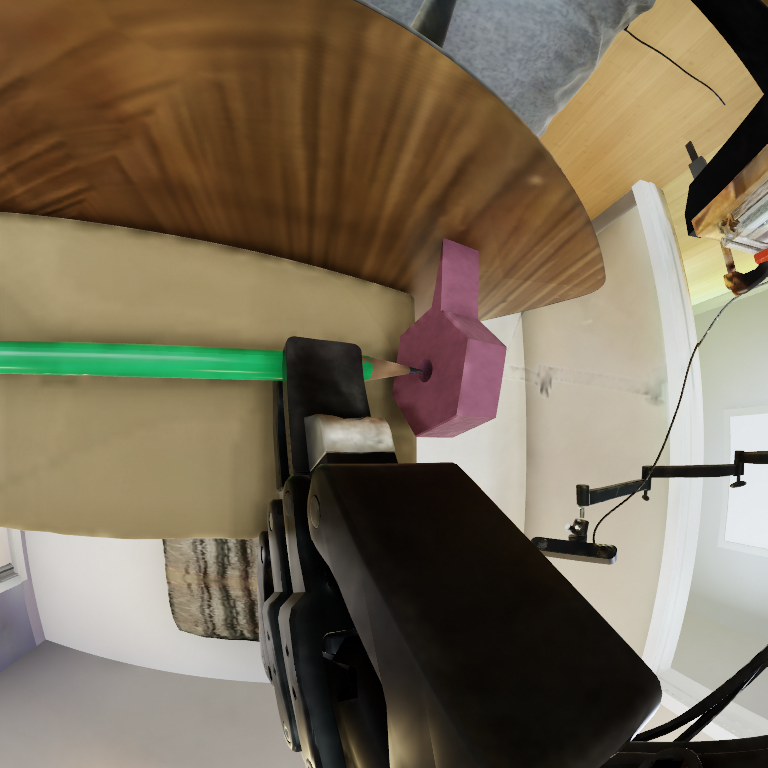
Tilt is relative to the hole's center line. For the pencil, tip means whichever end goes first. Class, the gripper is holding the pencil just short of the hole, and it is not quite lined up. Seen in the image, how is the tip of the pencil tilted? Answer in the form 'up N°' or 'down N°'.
up 4°

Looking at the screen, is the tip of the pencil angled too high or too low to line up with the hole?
Too high

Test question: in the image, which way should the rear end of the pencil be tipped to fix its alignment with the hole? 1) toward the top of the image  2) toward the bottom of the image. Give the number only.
1

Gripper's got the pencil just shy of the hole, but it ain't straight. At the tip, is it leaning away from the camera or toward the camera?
Away

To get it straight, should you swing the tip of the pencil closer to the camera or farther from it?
closer

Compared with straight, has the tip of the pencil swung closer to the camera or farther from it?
farther
